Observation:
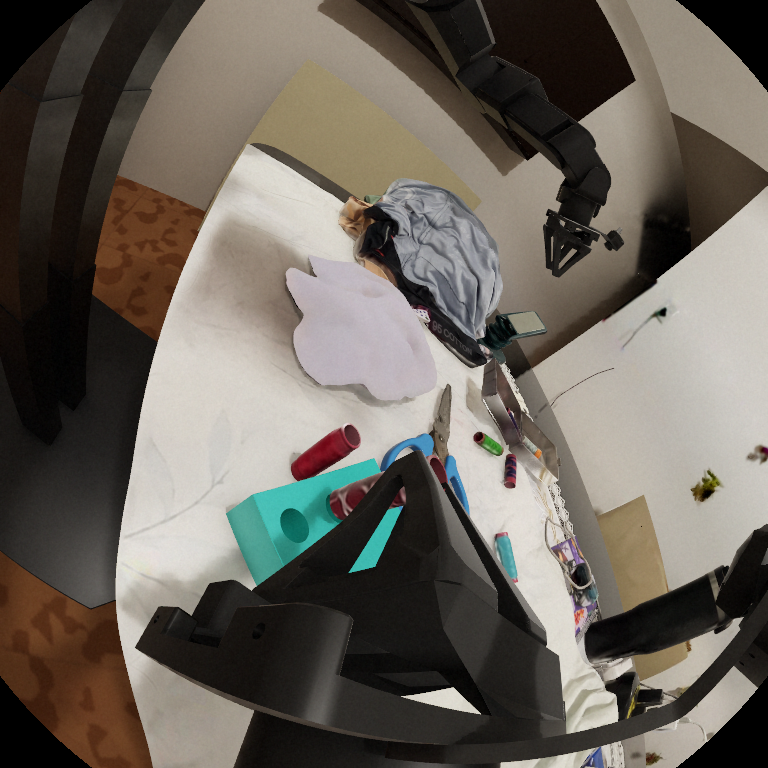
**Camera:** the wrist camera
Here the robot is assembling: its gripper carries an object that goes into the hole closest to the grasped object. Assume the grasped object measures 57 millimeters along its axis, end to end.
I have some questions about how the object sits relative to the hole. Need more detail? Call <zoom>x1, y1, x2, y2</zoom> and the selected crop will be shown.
<zoom>270, 450, 380, 560</zoom>
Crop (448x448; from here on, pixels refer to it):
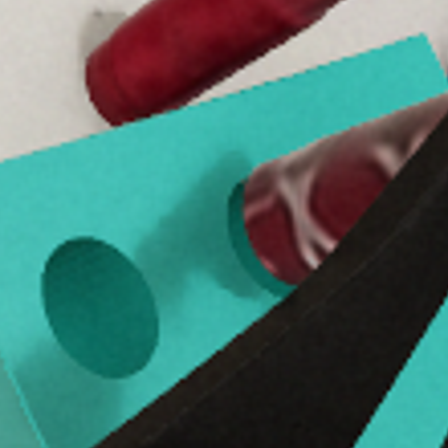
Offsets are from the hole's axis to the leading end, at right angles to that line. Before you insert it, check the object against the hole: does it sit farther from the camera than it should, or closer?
Closer
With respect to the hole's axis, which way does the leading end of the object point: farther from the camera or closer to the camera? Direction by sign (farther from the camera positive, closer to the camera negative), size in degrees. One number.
-3
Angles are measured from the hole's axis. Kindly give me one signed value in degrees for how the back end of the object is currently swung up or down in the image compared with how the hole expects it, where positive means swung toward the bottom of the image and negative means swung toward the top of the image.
+6°
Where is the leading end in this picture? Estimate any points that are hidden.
(283, 224)
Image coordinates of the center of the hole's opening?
(277, 236)
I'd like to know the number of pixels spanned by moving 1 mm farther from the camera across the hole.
6.0
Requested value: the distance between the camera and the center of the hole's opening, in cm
17.6 cm
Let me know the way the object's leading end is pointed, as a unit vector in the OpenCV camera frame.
[-0.74, 0.43, 0.52]
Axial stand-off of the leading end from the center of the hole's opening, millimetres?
10 mm
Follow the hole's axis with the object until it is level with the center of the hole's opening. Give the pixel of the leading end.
(236, 246)
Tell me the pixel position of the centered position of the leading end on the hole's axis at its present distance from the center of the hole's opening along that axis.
(325, 214)
